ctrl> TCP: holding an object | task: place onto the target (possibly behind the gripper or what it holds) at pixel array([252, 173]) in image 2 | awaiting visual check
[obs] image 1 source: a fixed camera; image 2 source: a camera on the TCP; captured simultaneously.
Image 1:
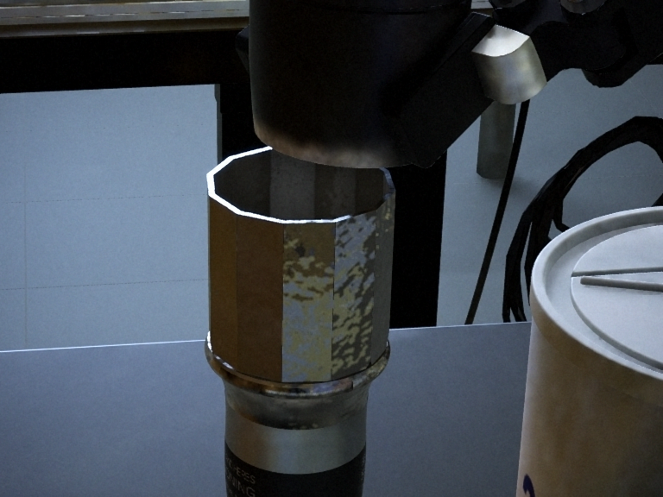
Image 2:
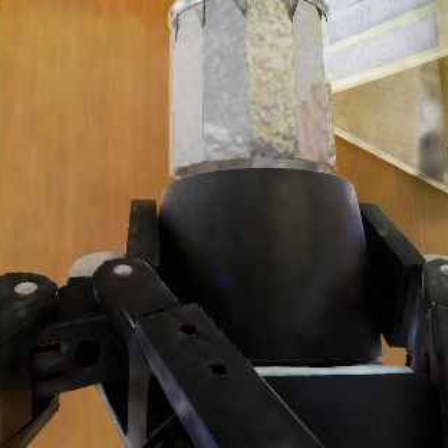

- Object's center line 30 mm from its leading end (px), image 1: x=357, y=29
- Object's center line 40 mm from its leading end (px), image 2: x=262, y=346
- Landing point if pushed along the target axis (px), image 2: x=255, y=162
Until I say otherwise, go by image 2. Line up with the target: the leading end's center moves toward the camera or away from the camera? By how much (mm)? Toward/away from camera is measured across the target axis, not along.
Away, 18.3 mm
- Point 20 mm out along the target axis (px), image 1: x=303, y=111
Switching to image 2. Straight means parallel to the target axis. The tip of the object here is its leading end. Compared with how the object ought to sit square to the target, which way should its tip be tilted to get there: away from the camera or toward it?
Toward it
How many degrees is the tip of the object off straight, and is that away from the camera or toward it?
4.1°, away from the camera
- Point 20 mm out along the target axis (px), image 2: x=254, y=240
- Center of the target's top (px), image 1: x=301, y=181
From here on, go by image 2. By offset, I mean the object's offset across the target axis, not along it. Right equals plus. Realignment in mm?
-1.1 mm
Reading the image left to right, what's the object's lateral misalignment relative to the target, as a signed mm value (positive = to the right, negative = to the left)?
+1.1 mm
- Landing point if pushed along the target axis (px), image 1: x=347, y=162
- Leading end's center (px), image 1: x=348, y=136
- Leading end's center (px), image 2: x=256, y=190
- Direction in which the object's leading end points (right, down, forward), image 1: [-0.07, 0.91, 0.40]
